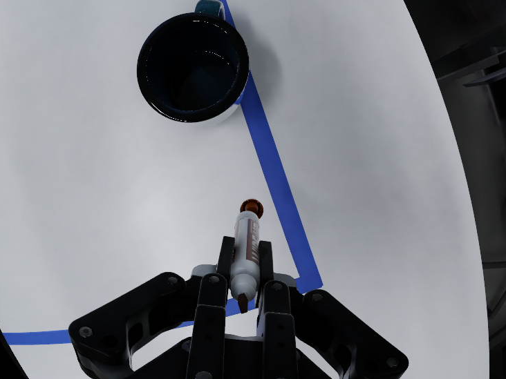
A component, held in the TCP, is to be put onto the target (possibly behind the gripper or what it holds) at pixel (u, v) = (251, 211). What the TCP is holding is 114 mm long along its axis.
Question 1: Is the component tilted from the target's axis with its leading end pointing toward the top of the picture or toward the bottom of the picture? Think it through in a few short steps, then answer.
Leading end at (247,221)
50 mm back along its center line: (245,249)
If it were straight, that would be at (247,238)
The difference has a component of 10.8 px toward the bottom of the picture
At about 1.53 px/mm, that's 10.8 / 1.53 = 7.1 mm
Its rear end leans asin(7.1 / 50) = 8° that way, so its leading end points toward the top of the picture
So: Up
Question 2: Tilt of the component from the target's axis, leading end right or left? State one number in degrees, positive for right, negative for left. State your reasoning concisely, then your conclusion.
Leading end at (247,221)
50 mm back along its center line: (245,249)
If it were straight, that would be at (247,238)
The difference has a component of 2.1 px left
At about 1.63 px/mm, that's 2.1 / 1.63 = 1.3 mm
Its rear end leans asin(1.3 / 50) = 1° that way, so its leading end points right
So: 1
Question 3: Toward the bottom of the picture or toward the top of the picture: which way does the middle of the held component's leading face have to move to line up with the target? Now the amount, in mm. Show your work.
Leading end at (247,221), target at (251,211)
Gap along the axis ≈ 5.9 mm
Pushed straight on, it lands at (247,220)
Its miss has a component of 8.3 px toward the bottom of the picture
Scale that way ≈ 1.24 px/mm
Offset = 8.3 / 1.24 = 6.7 mm
So: 6.7 mm up
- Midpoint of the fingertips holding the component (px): (245,253)
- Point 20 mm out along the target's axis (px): (252,216)
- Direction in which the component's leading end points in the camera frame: [-0.03, -0.06, 1.00]
